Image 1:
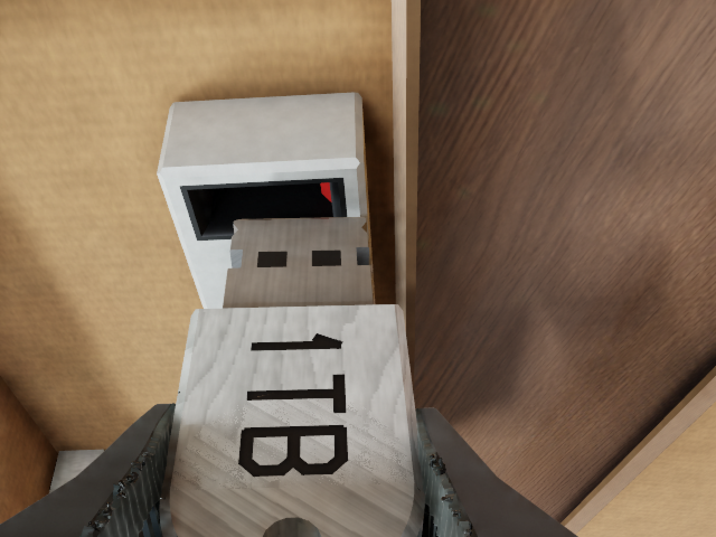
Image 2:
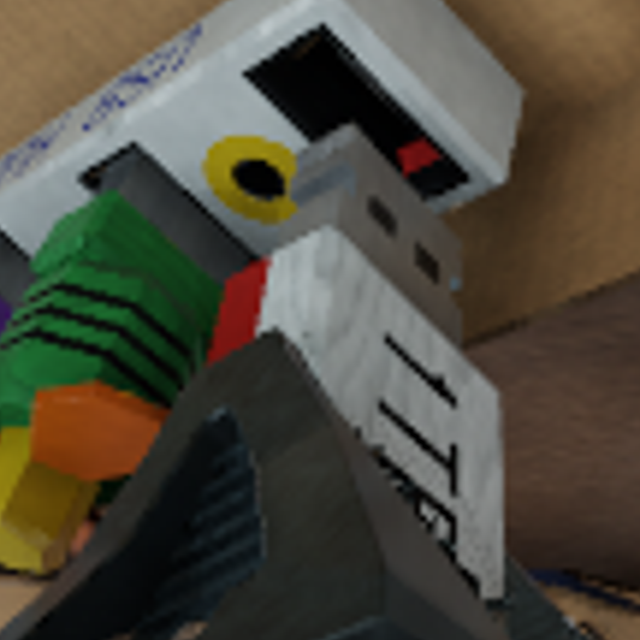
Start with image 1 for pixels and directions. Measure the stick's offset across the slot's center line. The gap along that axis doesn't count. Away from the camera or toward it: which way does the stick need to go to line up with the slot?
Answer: away
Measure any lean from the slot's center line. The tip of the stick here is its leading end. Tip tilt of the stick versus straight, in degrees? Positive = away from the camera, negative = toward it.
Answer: +11°
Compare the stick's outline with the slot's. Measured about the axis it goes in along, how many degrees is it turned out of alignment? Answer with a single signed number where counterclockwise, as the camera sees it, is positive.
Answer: -4 degrees
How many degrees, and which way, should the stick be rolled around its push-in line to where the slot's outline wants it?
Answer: 4° counterclockwise.
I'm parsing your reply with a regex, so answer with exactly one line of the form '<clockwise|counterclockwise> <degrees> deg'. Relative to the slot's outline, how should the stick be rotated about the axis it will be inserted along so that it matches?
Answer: counterclockwise 4 deg
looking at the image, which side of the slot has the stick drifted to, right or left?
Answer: right
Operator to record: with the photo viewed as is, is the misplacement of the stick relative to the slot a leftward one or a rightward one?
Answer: Rightward
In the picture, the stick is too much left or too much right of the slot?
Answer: Too much right
